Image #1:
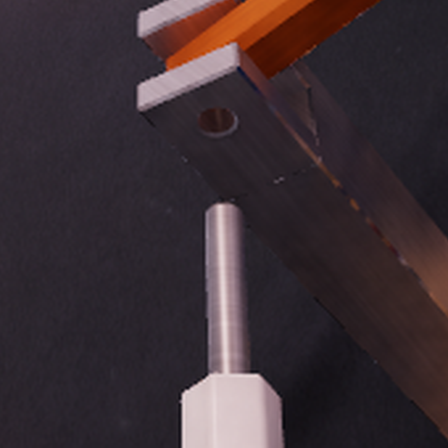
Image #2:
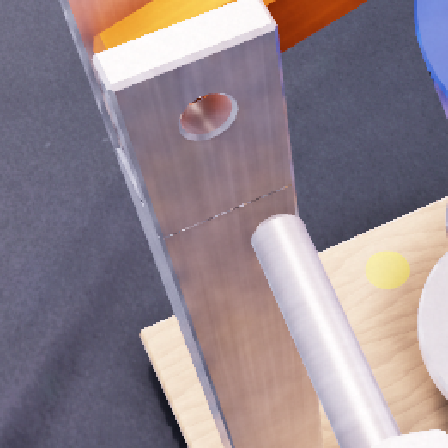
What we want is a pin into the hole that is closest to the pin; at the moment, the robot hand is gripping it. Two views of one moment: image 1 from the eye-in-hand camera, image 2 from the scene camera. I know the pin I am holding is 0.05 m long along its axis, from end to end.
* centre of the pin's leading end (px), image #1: [223, 209]
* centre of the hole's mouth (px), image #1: [216, 121]
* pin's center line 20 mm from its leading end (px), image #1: [228, 335]
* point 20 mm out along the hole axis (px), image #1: [221, 225]
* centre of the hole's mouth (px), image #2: [207, 116]
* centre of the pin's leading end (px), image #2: [274, 225]
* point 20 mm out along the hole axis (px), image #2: [277, 246]
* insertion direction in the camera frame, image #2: [-0.43, -0.78, 0.46]
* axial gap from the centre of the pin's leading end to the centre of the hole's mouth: 17.6 mm
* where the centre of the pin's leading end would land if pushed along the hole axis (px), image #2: [213, 112]
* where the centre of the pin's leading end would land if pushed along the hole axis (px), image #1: [219, 119]
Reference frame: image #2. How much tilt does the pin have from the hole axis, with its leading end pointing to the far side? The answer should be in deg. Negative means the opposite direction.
-4
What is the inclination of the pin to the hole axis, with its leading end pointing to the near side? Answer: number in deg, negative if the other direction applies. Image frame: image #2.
4
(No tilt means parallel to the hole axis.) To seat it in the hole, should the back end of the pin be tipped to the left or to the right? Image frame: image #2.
right
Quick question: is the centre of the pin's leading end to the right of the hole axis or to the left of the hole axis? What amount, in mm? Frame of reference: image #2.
0.7 mm right
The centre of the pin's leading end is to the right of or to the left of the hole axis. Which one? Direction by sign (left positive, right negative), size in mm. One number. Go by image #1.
-0.5
